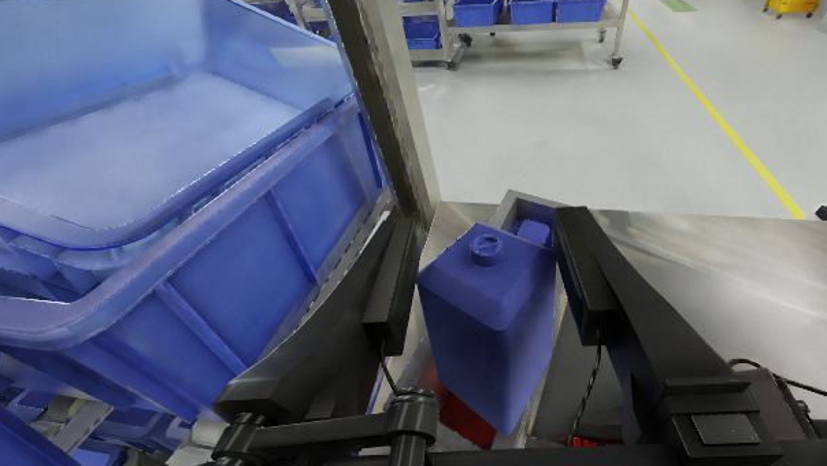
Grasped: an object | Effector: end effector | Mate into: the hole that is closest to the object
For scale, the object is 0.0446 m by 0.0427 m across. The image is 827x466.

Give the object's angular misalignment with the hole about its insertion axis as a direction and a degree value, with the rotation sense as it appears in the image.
clockwise 10 deg
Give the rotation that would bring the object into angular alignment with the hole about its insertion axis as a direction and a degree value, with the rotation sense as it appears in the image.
anticlockwise 10 deg
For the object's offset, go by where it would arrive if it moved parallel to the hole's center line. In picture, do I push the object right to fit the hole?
No
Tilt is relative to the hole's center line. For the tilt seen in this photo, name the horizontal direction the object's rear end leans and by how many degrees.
Right, 3°
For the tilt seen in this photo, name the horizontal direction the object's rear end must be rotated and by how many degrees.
Left, 3°
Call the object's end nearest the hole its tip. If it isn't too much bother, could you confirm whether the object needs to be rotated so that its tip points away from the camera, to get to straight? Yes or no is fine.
Yes
